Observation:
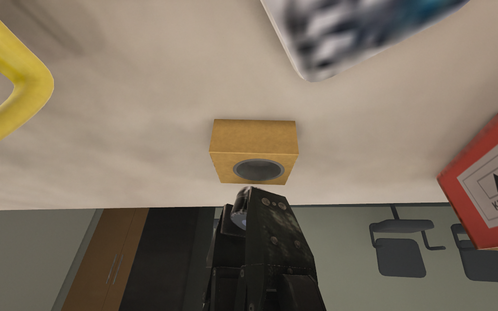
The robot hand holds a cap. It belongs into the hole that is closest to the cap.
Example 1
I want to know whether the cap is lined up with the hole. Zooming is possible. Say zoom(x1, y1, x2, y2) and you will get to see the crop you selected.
zoom(210, 140, 310, 240)
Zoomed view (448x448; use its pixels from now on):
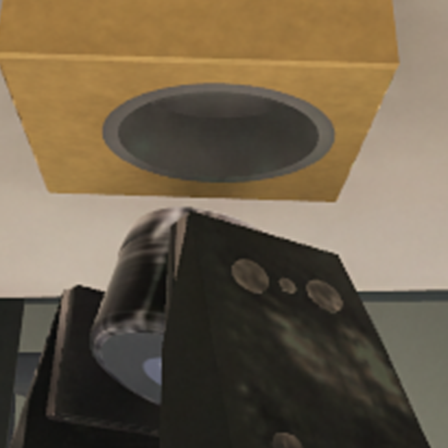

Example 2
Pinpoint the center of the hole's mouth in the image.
(218, 139)

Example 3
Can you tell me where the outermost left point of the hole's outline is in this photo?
(118, 137)

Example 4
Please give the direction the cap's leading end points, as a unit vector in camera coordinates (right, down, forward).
[0.31, -0.68, 0.66]

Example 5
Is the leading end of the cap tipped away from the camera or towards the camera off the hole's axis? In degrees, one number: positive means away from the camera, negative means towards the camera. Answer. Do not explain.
14.7

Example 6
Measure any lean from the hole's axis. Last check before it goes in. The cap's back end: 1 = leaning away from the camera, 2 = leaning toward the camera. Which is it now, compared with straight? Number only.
2

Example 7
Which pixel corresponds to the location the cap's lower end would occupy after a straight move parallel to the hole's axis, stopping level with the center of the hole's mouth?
(217, 167)

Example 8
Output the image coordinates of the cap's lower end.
(216, 265)

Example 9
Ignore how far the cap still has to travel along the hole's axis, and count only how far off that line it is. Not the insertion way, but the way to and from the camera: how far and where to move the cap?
11.8 mm closer to the camera

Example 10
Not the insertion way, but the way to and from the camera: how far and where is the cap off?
11.8 mm too far from the camera

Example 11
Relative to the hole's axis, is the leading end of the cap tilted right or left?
right

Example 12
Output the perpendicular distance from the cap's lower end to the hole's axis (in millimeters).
11.8
